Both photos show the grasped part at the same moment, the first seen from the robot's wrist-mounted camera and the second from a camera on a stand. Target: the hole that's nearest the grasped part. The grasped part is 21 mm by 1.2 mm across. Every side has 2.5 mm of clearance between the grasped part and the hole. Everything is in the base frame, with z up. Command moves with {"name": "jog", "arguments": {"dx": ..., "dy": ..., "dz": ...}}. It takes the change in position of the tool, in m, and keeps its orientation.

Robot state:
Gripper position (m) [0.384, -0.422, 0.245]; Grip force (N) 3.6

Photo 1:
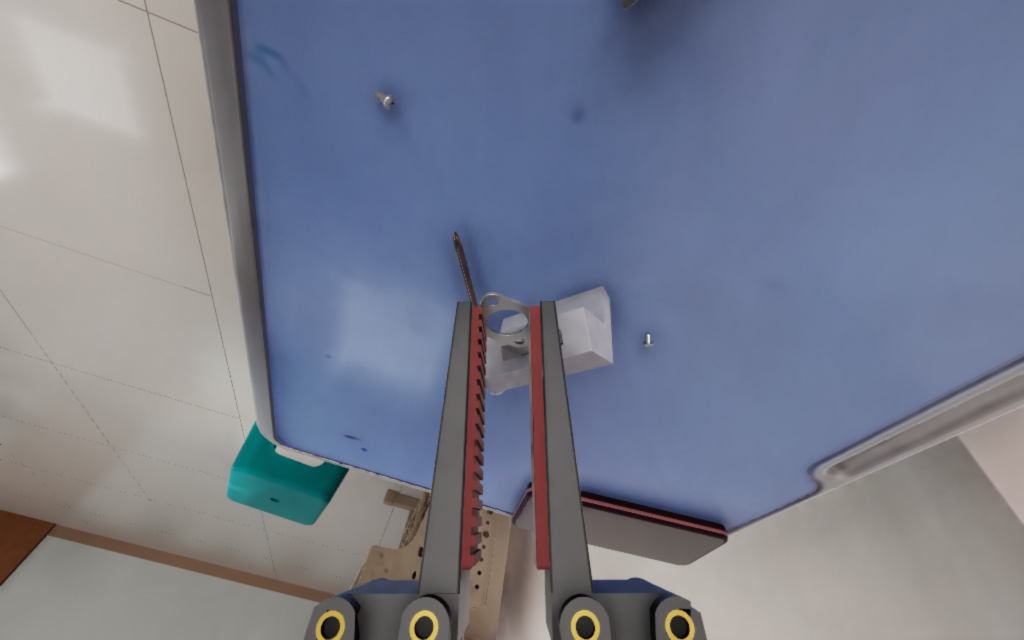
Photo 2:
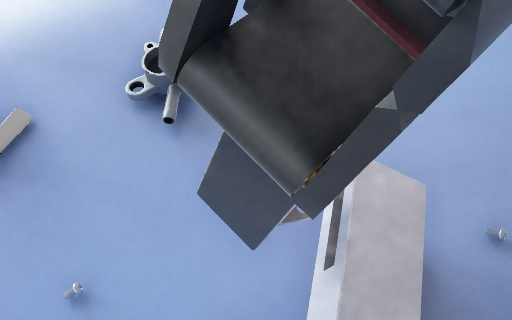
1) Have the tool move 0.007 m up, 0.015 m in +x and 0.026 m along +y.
{"name": "jog", "arguments": {"dx": 0.015, "dy": 0.026, "dz": 0.007}}
